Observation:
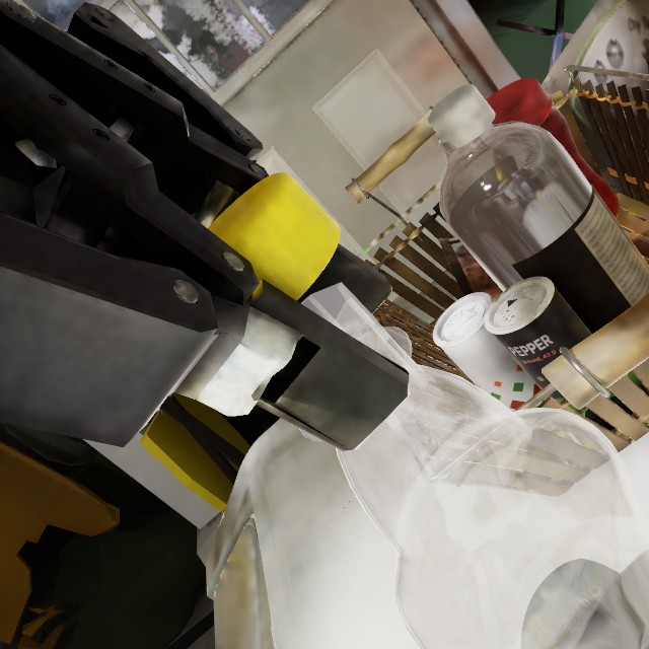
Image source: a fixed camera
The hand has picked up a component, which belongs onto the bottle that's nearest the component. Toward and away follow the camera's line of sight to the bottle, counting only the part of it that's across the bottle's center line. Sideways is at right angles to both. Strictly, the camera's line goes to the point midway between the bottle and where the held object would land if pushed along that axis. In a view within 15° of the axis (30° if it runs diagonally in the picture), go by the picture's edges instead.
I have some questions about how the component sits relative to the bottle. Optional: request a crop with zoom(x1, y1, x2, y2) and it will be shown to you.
zoom(180, 160, 430, 410)
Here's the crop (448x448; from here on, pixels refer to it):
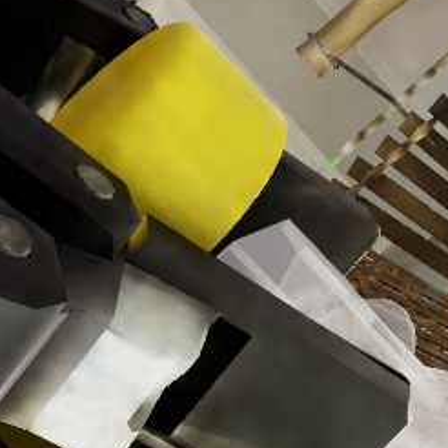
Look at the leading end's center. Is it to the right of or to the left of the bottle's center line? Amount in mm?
Right, 4.5 mm
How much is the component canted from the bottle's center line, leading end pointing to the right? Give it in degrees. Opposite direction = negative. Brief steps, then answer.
Leading end at [180, 216]
10 mm back along its center line: [122, 159]
If it were straight, that would be at [123, 158]
The difference has a component of 1.3 px to the left
At about 8.45 px/mm, that's 1.3 / 8.45 = 0.2 mm
Its rear end leans asin(0.2 / 10) = 1° that way, so its leading end points to the right
So: +1
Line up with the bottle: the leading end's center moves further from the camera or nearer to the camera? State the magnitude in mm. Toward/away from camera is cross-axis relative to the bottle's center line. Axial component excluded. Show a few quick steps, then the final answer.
Leading end at [180, 216], bottle at [215, 305]
Gap along the axis ≈ 11.2 mm
Pushed straight on, it lands at [240, 278]
Its miss has a component of 1.3 px further from the camera
Scale that way ≈ 2.84 px/mm
Offset = 1.3 / 2.84 = 0.5 mm
So: Nearer, 0.5 mm
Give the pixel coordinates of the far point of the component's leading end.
[152, 191]
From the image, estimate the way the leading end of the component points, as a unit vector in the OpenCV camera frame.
[0.66, 0.65, 0.37]
